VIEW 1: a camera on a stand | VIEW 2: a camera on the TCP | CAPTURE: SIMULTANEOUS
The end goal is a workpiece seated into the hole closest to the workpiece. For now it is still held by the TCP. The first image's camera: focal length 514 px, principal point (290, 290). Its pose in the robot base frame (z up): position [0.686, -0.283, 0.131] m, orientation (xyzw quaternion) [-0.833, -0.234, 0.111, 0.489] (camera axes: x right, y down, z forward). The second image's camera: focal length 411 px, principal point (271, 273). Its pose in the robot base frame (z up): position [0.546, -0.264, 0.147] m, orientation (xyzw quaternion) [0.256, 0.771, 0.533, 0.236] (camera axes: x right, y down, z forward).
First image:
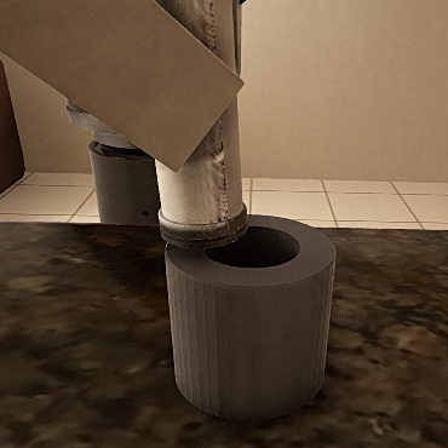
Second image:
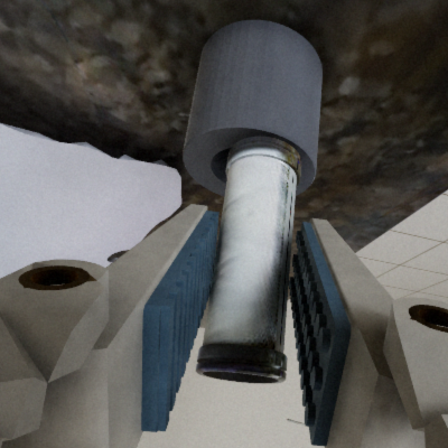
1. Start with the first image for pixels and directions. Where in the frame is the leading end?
(205, 231)

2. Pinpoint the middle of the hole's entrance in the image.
(251, 245)

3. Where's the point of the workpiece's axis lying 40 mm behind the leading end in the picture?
(186, 42)

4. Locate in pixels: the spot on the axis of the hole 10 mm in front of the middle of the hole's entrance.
(251, 204)

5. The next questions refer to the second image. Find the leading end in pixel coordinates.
(264, 159)

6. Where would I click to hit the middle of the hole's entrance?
(249, 170)

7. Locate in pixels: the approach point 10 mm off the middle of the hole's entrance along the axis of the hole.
(245, 200)

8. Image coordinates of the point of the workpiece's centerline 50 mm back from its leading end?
(245, 339)

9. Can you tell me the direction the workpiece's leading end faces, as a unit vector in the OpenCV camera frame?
[0.08, -0.93, 0.37]

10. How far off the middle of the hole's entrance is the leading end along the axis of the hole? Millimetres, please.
2.4 mm

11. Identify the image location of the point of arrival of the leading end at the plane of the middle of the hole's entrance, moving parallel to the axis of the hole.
(265, 152)

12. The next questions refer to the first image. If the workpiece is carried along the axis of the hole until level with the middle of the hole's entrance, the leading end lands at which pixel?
(205, 240)

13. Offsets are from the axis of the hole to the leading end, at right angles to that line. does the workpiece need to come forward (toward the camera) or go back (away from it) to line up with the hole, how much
forward, 2.7 mm

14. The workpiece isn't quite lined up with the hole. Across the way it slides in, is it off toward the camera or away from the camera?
away

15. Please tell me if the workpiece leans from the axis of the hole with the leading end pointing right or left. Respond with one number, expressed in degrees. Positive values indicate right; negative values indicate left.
2.9

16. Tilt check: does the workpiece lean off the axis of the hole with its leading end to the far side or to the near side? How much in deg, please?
far side, 0.2°

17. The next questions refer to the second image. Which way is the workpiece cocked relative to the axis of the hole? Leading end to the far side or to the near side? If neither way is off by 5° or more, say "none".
none

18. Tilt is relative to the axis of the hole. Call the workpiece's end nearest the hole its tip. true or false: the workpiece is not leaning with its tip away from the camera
false
